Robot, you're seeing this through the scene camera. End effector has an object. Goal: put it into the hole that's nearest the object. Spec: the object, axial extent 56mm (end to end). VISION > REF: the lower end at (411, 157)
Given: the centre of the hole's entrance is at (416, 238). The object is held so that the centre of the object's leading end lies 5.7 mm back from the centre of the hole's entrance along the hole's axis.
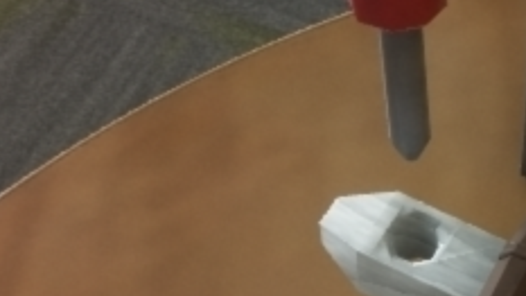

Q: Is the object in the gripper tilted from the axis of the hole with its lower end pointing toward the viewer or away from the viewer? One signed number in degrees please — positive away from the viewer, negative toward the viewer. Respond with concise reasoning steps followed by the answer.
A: Lower end at (411, 157)
20 mm back along its center line: (402, 48)
If it were straight, that would be at (409, 75)
The difference has a component of 30.6 px away from the viewer
At about 5.39 px/mm, that's 30.6 / 5.39 = 5.7 mm
Its back end leans asin(5.7 / 20) = 17° that way, so its lower end points toward the viewer
Answer: -17
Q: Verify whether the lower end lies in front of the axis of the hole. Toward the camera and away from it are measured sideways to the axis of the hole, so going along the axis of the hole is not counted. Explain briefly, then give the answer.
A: Lower end at (411, 157), hole at (416, 238)
Gap along the axis ≈ 5.7 mm
Pushed straight in, it lands at (412, 178)
Its miss has a component of 60.5 px away from the viewer
Scale that way ≈ 5.31 px/mm
Offset = 60.5 / 5.31 = 11.4 mm
Answer: No
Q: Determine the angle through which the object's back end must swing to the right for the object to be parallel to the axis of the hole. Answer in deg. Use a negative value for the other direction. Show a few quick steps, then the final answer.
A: Lower end at (411, 157)
20 mm back along its center line: (402, 48)
If it were straight, that would be at (409, 75)
The difference has a component of 6.2 px to the left
At about 6.95 px/mm, that's 6.2 / 6.95 = 0.9 mm
Its back end leans asin(0.9 / 20) = 3° that way, so its lower end points to the right
Answer: 3
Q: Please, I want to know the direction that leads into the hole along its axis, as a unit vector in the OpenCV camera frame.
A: [-0.07, 0.52, 0.85]
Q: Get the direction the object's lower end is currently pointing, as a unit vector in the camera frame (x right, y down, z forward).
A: [0.00, 0.74, 0.68]
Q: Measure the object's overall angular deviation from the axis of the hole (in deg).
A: 17 deg
